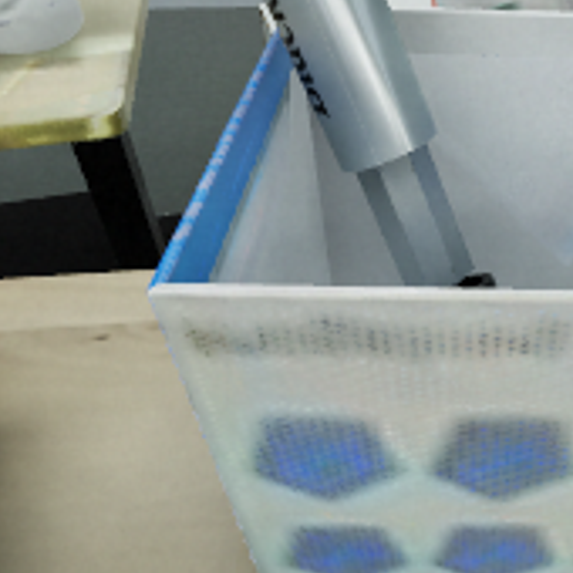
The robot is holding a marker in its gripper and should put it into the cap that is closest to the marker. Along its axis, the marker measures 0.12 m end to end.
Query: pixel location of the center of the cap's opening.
(444, 292)

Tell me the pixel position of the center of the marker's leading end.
(439, 277)

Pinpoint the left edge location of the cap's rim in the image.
(405, 307)

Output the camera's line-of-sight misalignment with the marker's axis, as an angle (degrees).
69°

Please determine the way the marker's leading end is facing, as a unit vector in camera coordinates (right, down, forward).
[0.35, 0.85, 0.39]

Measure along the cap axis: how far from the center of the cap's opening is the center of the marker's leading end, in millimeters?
3 mm

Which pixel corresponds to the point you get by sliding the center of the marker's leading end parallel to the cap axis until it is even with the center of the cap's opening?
(444, 290)

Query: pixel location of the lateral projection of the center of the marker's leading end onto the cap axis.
(439, 279)

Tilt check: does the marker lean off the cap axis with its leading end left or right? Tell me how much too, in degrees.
Right, 1°

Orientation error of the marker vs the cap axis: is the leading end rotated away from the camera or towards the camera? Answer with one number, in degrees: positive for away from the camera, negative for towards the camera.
11

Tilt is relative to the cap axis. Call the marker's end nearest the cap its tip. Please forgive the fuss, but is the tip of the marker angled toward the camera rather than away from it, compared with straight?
No

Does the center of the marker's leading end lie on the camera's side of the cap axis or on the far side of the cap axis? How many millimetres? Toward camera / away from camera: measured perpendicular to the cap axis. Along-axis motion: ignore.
Hard to tell from this view: somewhere between 6 mm to the camera's side and 10 mm to the far side. I'd look again from closer, or from another side.
